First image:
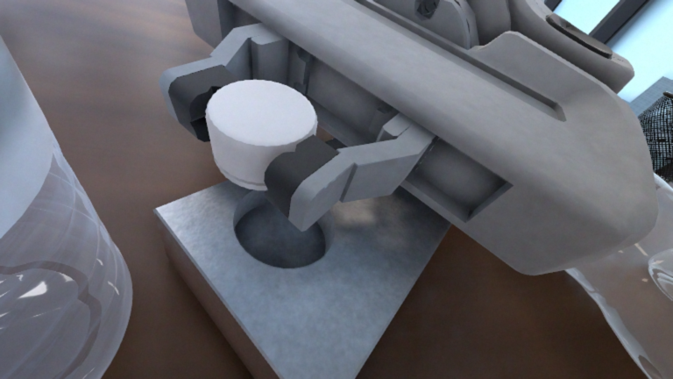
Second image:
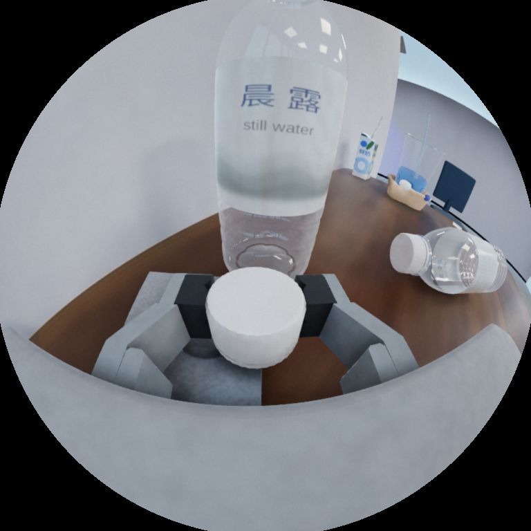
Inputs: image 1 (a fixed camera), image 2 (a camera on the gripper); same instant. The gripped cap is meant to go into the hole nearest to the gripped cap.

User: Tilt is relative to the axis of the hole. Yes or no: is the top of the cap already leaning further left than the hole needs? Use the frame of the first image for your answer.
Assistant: yes

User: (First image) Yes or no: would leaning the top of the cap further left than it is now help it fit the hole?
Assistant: no

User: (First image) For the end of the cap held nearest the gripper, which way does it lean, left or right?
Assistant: left

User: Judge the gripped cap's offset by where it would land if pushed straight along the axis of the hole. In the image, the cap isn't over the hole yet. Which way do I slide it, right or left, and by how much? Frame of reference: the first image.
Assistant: Right, 11.9 mm

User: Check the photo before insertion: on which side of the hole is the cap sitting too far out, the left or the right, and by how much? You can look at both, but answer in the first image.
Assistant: The left, 11.9 mm

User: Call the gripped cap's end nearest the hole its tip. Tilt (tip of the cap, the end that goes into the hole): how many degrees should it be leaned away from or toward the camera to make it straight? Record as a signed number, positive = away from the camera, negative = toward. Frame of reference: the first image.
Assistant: -8°

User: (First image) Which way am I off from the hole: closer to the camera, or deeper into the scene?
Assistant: Deeper into the scene.
